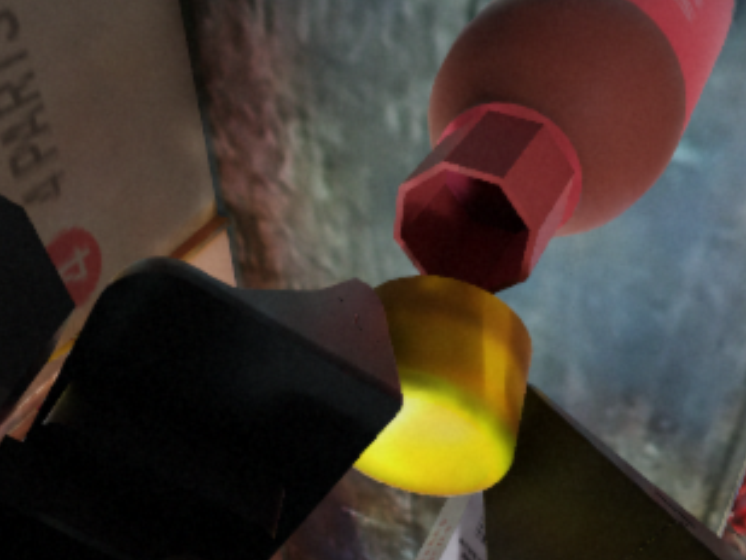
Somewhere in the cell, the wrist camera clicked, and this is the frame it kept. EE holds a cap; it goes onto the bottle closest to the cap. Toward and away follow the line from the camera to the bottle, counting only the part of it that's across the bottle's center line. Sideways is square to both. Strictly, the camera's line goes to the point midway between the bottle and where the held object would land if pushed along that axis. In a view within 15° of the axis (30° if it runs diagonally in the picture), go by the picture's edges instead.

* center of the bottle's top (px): (461, 233)
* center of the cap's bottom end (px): (442, 333)
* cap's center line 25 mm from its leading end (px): (412, 439)
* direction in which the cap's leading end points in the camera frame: [0.29, -0.73, 0.61]
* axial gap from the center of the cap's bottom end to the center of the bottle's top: 7.5 mm
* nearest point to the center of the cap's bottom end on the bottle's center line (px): (446, 254)
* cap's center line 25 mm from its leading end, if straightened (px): (386, 417)
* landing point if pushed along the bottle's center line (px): (457, 311)

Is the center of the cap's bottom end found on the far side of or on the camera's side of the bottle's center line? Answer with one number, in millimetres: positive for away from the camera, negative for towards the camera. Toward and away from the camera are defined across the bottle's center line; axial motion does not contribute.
16.2

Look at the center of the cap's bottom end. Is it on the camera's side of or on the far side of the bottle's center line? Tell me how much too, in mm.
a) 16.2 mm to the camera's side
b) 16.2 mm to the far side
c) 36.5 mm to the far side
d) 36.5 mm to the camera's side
b

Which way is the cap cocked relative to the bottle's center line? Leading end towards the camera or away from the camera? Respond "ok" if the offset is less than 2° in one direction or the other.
towards

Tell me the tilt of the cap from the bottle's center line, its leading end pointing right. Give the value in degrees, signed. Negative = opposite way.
-13.7
